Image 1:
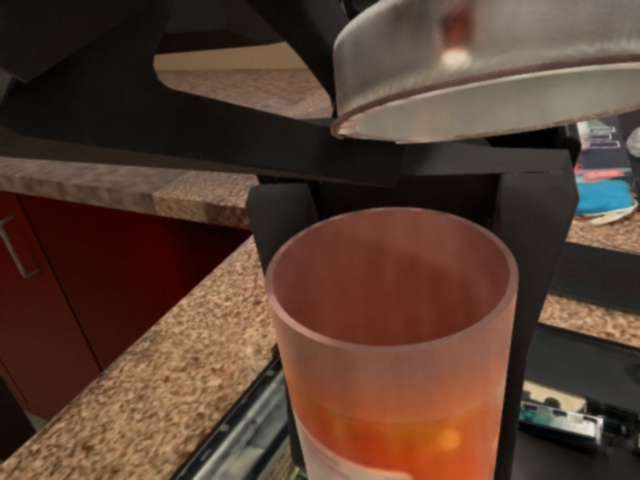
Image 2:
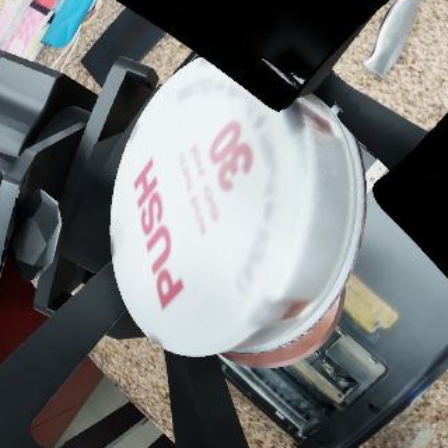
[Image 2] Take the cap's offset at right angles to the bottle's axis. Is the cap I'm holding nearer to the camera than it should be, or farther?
It's nearer than it should be.
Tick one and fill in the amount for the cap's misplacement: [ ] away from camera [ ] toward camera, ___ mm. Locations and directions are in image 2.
Toward camera, 8 mm
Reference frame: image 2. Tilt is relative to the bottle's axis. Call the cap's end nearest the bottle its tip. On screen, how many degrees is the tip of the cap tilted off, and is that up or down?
12°, down
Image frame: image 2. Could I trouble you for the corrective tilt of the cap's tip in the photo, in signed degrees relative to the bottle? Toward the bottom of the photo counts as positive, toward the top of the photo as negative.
-12°
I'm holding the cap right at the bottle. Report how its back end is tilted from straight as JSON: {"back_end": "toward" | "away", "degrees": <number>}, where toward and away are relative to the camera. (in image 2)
{"back_end": "away", "degrees": 24}
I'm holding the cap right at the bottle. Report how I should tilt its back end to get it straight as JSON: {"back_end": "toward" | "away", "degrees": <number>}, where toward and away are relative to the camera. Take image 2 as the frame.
{"back_end": "toward", "degrees": 24}
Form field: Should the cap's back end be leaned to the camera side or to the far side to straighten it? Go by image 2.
The back end should be leaned 24° to the camera side.
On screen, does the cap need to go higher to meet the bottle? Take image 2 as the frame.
No
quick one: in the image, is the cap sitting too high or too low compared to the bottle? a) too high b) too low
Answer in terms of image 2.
a
